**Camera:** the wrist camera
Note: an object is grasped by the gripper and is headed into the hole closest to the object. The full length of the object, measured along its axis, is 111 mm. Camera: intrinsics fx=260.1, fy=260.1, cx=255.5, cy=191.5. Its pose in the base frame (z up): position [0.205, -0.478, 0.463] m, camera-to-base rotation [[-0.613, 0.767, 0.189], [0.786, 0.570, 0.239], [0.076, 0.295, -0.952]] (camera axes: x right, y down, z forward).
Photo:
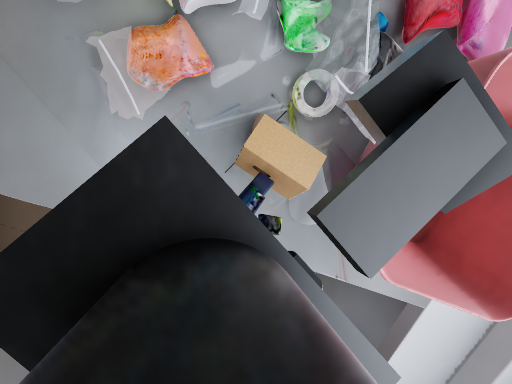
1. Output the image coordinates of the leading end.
(267, 177)
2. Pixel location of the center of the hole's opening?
(261, 171)
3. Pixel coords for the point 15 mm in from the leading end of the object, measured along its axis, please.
(255, 190)
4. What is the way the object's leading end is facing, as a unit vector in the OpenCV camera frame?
[0.59, -0.66, 0.47]
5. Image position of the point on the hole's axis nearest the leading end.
(260, 174)
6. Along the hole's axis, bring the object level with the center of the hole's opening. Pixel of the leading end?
(268, 175)
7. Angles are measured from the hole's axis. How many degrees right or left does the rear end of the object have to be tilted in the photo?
9° right.
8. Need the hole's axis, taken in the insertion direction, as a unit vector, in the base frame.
[-0.87, 0.00, -0.50]
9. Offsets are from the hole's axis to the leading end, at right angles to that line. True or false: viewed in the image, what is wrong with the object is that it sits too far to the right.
True
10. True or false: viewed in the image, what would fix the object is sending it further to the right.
False
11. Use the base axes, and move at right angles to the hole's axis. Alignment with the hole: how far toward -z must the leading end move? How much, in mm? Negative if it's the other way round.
+3
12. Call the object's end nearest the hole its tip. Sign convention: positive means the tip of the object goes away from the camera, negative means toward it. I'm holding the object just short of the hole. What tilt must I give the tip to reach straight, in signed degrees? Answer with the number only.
-10
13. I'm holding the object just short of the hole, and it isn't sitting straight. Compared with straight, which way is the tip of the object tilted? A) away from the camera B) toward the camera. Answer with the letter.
A
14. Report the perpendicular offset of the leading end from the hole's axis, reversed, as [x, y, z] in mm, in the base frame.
[1.7, -5.4, -3.0]
